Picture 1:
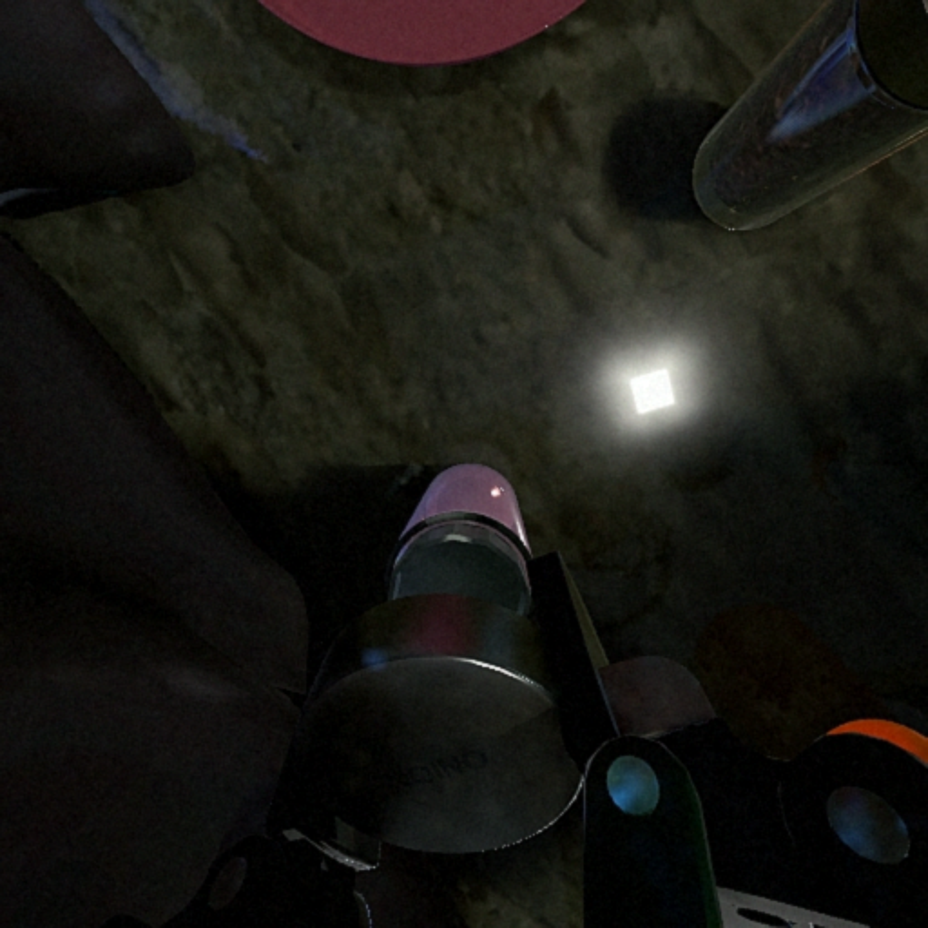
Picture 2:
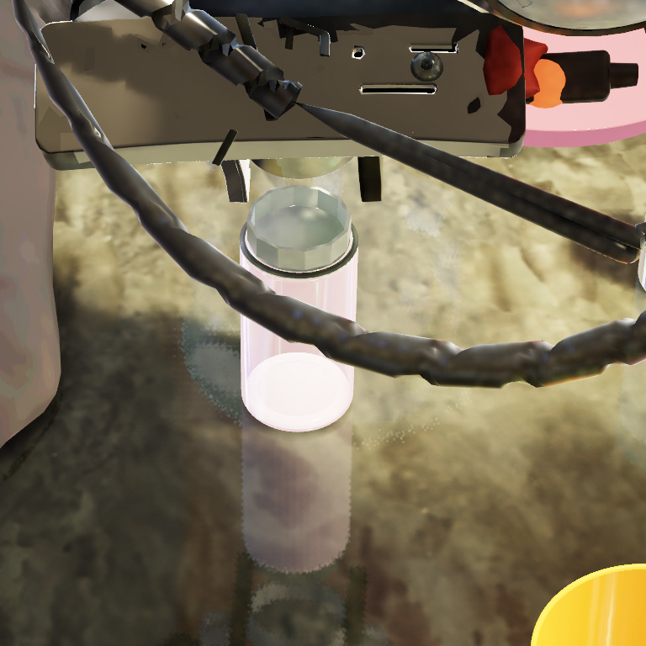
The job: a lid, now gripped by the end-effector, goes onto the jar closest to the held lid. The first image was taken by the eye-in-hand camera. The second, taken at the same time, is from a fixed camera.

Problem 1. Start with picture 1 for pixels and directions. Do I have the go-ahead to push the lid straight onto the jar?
Not yet. Swing the lid's rear end 11° to the near side, pivoting on its leading end. Move the lid 2 mm to the far side. Then push it straight on.
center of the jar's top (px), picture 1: [457, 603]
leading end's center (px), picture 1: [445, 694]
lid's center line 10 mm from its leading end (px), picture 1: [439, 750]
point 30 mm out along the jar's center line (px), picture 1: [447, 681]
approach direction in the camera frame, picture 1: [0.05, -0.18, 0.98]
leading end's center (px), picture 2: [303, 132]
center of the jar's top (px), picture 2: [299, 217]
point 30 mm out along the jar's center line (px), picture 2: [299, 151]
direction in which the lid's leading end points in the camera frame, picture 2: [0.07, 0.61, 0.79]
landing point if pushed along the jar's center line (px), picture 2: [302, 213]
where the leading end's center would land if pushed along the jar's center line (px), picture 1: [458, 595]
